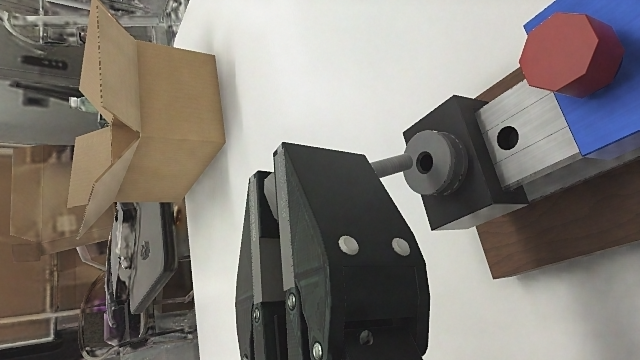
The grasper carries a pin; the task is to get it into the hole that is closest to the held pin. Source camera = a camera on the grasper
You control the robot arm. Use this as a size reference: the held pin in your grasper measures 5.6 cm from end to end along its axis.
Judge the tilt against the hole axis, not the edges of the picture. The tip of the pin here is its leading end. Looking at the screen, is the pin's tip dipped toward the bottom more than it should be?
No
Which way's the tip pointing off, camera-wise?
Away from the camera.
